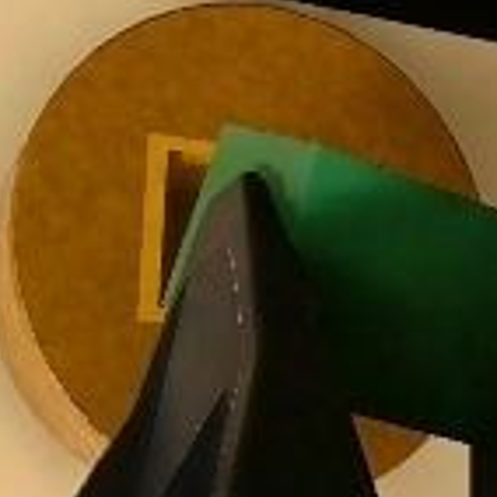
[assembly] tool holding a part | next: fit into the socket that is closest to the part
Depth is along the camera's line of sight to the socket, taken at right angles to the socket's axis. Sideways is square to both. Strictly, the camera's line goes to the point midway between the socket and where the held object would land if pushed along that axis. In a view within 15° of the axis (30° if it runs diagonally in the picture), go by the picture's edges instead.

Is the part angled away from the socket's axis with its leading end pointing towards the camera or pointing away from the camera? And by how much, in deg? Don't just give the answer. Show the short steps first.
Leading end at (315, 252)
30 mm back along its center line: (406, 298)
If it were straight, that would be at (418, 201)
The difference has a component of 47.0 px towards the camera
At about 7.39 px/mm, that's 47.0 / 7.39 = 6.4 mm
Its tail end leans asin(6.4 / 30) = 12° that way, so its leading end points away from the camera
So: away, 12°
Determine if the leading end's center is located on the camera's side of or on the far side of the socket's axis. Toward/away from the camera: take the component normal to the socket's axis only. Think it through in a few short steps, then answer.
Leading end at (315, 252), socket at (272, 238)
Gap along the axis ≈ 33.7 mm
Pushed straight in, it lands at (235, 291)
Its miss has a component of 56.7 px towards the camera
Scale that way ≈ 5.35 px/mm
Offset = 56.7 / 5.35 = 10.6 mm
So: camera's side
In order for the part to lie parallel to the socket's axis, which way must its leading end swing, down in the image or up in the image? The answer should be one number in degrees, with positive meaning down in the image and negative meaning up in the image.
18
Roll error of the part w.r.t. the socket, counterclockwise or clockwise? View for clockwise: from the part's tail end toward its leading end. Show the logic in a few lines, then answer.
Across its leading end, its midline runs from (285, 339) to (345, 165)
Matched to the socket, that would run from (301, 342) to (330, 162)
So it's rolled about 11° clockwise
So: clockwise
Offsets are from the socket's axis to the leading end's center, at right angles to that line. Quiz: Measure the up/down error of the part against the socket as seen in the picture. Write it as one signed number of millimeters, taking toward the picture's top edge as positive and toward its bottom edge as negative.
-5.0 mm
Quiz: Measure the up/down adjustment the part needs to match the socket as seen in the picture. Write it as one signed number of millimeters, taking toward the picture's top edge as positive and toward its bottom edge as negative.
+5.0 mm
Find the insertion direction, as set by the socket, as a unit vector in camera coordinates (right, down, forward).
[-0.38, 0.27, 0.88]
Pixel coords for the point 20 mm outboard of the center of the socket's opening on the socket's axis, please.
(318, 212)
